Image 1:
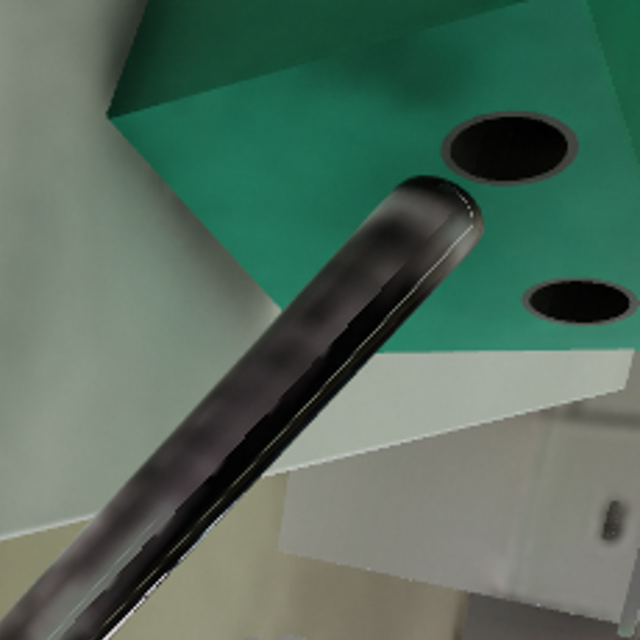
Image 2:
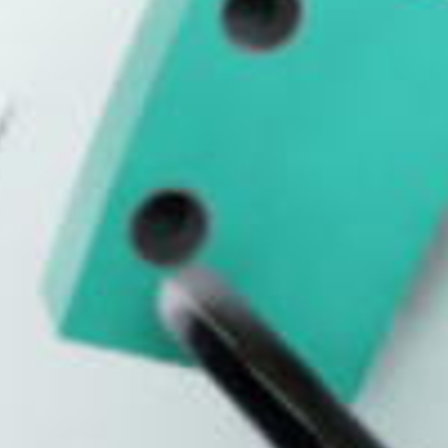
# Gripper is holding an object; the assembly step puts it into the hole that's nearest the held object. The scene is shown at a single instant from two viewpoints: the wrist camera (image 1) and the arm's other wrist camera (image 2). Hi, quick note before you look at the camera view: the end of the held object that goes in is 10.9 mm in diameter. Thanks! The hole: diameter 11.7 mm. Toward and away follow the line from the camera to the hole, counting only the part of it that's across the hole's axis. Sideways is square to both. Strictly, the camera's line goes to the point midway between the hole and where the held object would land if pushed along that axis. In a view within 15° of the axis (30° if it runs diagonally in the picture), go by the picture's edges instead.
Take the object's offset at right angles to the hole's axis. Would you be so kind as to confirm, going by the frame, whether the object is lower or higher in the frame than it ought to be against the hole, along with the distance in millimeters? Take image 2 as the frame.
Lower, 6.3 mm
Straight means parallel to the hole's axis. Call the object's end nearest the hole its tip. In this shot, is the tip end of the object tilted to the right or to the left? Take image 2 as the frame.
It's tilted to the left.
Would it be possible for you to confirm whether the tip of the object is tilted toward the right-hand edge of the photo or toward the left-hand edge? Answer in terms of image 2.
It is tilted toward the left-hand edge.
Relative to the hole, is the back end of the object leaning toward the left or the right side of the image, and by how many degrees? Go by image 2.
Toward the right side, 13 degrees
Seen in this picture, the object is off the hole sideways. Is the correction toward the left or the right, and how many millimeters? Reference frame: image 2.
Toward the right, 1.7 mm
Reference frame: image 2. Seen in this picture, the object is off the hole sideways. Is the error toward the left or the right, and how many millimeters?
Toward the left, 1.7 mm
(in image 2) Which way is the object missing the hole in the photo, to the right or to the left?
It's missing it to the left.
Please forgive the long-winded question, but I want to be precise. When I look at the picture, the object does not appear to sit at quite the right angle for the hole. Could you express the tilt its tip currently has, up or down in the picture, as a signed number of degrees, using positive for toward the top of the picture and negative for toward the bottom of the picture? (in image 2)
+20°
